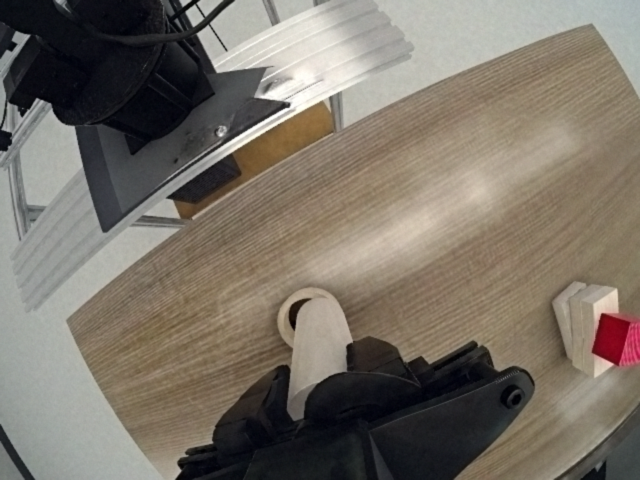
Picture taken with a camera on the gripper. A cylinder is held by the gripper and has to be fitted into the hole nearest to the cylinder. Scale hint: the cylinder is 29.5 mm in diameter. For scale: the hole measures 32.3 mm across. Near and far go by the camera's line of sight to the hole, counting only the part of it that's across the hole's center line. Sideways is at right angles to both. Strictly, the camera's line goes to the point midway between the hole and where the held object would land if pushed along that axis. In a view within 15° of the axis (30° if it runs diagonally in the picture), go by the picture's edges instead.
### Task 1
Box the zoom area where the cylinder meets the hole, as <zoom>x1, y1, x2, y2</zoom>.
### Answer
<zoom>210, 250, 370, 410</zoom>
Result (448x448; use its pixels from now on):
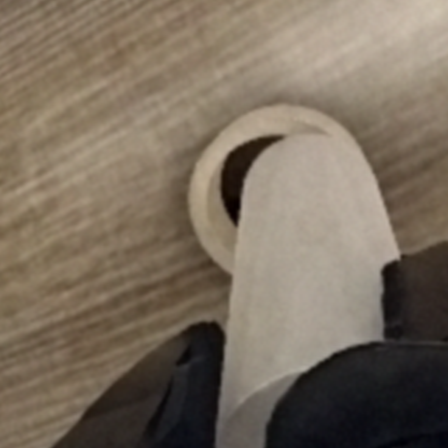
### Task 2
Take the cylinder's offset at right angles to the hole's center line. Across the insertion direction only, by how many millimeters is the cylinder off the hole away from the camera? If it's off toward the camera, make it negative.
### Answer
-6 mm
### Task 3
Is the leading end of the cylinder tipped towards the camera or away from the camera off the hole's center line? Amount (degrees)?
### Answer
2° towards
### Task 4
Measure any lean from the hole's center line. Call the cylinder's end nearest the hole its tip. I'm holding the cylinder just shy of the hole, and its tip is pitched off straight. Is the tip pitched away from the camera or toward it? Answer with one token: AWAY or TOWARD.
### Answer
TOWARD
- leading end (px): (310,196)
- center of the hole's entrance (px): (277,206)
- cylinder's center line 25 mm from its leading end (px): (314,242)
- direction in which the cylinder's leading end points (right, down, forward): [-0.03, -0.10, 0.99]
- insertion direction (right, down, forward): [0.09, -0.01, 1.00]
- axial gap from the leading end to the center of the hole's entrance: 3 mm
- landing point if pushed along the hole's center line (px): (311,193)
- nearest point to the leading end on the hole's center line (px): (276,209)
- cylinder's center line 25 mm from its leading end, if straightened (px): (298,232)
